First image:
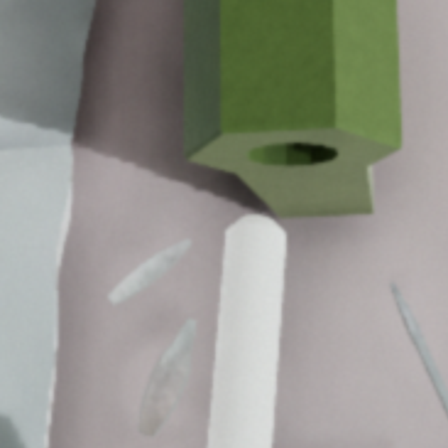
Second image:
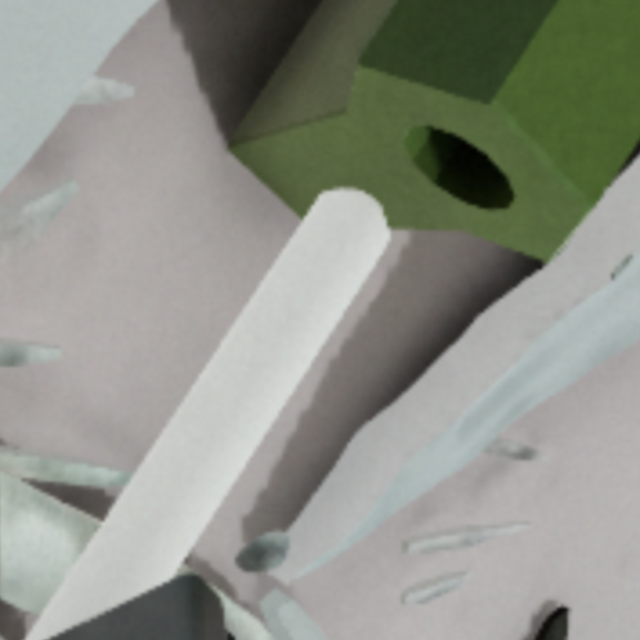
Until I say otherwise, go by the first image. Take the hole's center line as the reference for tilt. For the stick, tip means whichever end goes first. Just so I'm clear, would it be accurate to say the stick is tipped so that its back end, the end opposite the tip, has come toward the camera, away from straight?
Yes
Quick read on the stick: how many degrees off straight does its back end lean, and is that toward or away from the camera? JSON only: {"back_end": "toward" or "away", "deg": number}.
{"back_end": "toward", "deg": 8}
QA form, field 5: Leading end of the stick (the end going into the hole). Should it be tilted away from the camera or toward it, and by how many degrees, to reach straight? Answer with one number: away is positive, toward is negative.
-8°
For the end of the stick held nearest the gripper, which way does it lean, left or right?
left
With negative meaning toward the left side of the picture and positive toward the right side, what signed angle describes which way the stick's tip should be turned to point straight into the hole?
-5°
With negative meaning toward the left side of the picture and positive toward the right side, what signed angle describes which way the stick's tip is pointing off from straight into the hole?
+5°
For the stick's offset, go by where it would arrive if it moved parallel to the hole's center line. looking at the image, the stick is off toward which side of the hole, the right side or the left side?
the left side
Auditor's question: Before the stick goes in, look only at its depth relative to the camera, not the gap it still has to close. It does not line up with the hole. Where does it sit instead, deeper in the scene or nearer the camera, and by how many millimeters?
Deeper in the scene, 2.6 mm
